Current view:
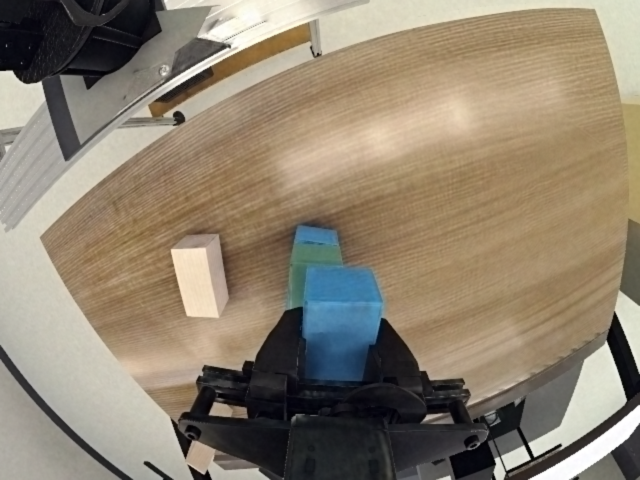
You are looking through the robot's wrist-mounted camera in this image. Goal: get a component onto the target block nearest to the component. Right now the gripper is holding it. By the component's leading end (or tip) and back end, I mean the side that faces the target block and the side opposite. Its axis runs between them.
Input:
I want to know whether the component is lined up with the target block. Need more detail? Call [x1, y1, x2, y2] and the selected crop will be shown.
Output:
[210, 130, 490, 410]
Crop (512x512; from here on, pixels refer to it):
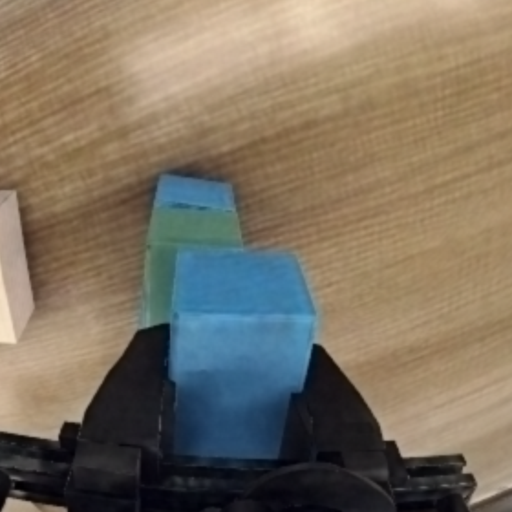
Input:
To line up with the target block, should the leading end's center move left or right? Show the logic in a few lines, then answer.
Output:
Leading end at [226, 350], target block at [188, 328]
Gap along the axis ≈ 29.5 mm
Pushed straight on, it lands at [225, 294]
Its miss has a component of 35.5 px right
Scale that way ≈ 3.09 px/mm
Offset = 35.5 / 3.09 = 11.5 mm
Answer: left
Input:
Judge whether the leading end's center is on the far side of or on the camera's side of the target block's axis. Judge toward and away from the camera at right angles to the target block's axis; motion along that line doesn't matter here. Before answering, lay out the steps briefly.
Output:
Leading end at [226, 350], target block at [188, 328]
Gap along the axis ≈ 29.5 mm
Pushed straight on, it lands at [225, 294]
Its miss has a component of 35.4 px towards the camera
Scale that way ≈ 2.57 px/mm
Offset = 35.4 / 2.57 = 13.8 mm
Answer: camera's side
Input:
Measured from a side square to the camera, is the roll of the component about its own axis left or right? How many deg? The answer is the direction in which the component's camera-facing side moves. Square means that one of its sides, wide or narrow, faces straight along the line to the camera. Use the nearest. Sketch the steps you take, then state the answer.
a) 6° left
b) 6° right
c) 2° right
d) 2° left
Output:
Across its leading end, its midline runs from [172, 347] to [280, 353]
Square to the camera, that would run from [172, 351] to [281, 348]
So it's rolled about 6° right
Answer: b
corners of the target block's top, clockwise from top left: [145, 241], [244, 249], [225, 400], [142, 394]
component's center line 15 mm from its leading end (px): [227, 386]
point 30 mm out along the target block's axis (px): [184, 388]
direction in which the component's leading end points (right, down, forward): [0.03, -0.36, 0.93]
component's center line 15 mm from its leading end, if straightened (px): [227, 387]
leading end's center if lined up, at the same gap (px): [184, 387]
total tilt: 0°
